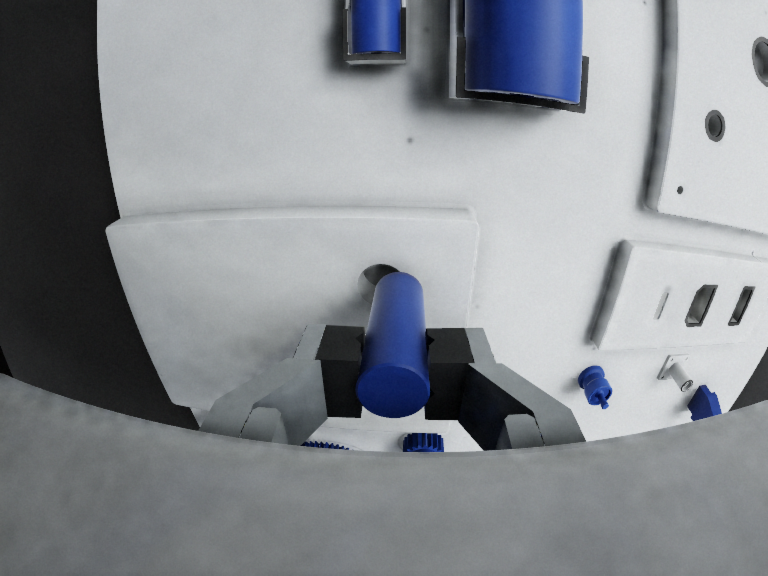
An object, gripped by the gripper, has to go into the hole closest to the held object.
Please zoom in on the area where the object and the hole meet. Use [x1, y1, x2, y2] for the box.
[270, 160, 520, 410]
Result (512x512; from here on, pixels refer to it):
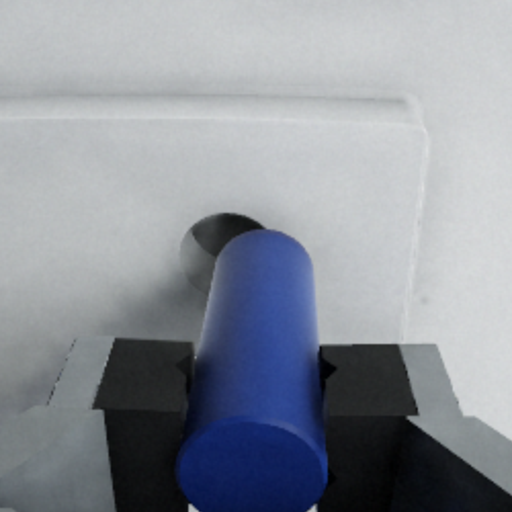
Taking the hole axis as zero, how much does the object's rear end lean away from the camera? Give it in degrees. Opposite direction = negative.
-5
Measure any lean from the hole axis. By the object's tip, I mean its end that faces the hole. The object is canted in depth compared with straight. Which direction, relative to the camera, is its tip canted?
Away from the camera
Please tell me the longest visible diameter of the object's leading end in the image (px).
99 px
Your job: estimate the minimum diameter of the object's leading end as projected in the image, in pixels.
89 px
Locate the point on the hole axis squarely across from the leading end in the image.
(226, 272)
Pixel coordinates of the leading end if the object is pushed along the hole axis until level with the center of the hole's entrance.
(265, 260)
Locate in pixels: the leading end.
(264, 273)
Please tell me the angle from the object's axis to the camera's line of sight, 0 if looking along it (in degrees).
26 degrees
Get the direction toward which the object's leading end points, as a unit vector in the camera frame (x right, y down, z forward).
[0.06, -0.42, 0.90]
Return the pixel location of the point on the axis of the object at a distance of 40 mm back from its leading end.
(254, 423)
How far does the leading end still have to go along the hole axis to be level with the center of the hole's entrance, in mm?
4.5 mm
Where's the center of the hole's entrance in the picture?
(228, 258)
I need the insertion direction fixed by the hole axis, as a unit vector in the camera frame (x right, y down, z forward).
[0.07, -0.49, 0.87]
